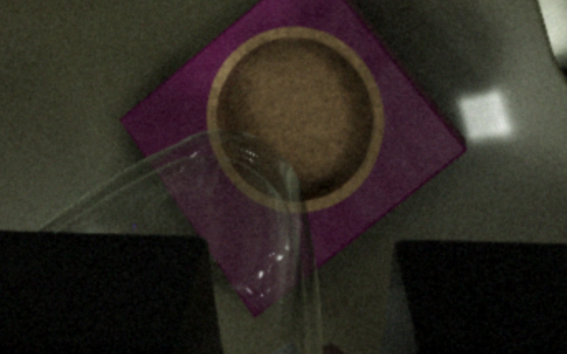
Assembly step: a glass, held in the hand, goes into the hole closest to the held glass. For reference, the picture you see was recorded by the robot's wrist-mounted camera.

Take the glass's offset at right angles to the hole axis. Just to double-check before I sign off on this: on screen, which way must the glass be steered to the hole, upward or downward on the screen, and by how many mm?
Upward, 19.5 mm

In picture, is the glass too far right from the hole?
No

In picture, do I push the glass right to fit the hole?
Yes

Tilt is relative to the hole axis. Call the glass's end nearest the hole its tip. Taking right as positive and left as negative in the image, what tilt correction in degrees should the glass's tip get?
3°

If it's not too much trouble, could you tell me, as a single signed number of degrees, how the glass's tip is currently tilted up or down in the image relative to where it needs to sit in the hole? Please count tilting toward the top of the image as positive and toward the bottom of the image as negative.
+18°

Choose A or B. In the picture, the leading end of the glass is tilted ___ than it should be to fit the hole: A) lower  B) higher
B
